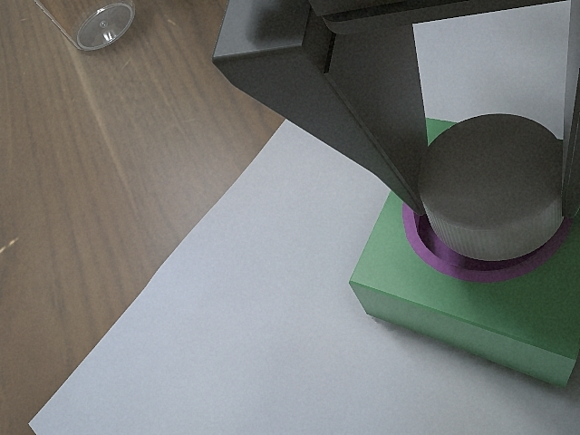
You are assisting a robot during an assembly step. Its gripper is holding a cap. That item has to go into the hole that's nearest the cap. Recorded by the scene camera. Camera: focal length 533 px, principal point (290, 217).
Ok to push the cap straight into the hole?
Not yet. Swing the cap's back end 5° to the right, pivoting on its lower end. Move the cap 3.6 mm to the left. Then slide it straight in.
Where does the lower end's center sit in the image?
(496, 205)
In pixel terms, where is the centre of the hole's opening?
(483, 207)
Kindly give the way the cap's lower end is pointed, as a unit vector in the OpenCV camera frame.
[0.39, 0.50, 0.78]
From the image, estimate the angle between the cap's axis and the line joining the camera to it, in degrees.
31°
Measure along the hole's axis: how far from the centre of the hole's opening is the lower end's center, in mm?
1.7 mm
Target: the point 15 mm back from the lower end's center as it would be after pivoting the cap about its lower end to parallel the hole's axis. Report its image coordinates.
(496, 176)
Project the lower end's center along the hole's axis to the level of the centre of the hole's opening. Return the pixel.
(496, 208)
